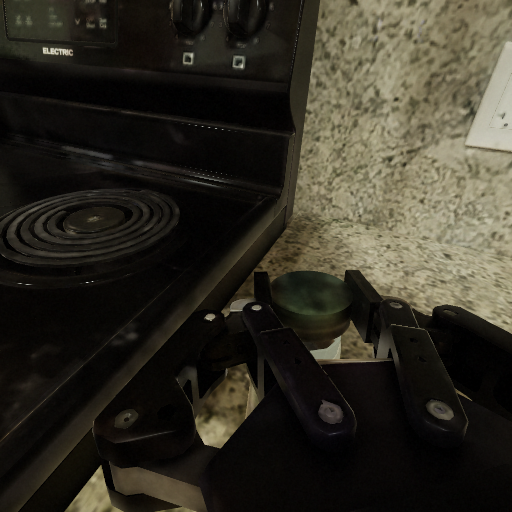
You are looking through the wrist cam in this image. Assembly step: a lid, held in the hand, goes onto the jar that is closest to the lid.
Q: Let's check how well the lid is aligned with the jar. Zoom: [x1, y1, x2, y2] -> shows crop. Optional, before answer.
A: [220, 240, 350, 370]
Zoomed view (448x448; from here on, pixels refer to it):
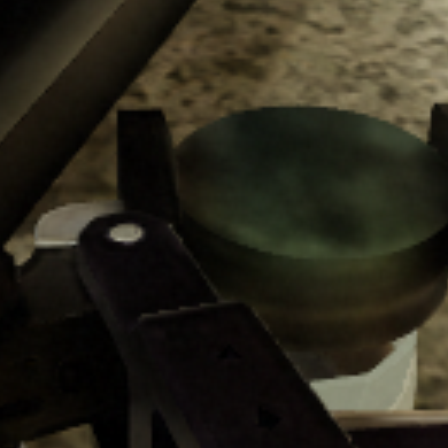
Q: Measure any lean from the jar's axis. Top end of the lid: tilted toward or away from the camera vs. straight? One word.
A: away
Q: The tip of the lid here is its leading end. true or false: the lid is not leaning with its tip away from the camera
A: true
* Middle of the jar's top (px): (295, 288)
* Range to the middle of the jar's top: 17.0 cm
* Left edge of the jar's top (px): (175, 260)
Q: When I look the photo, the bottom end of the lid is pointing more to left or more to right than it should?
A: right
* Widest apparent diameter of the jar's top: 252 px
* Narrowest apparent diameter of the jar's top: 175 px
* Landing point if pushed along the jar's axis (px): (298, 279)
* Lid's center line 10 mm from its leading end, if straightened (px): (312, 209)
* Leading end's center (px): (302, 257)
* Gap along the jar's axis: 5 mm
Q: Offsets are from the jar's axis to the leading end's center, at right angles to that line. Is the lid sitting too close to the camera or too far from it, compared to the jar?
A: Too far
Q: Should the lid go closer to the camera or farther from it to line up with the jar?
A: Closer
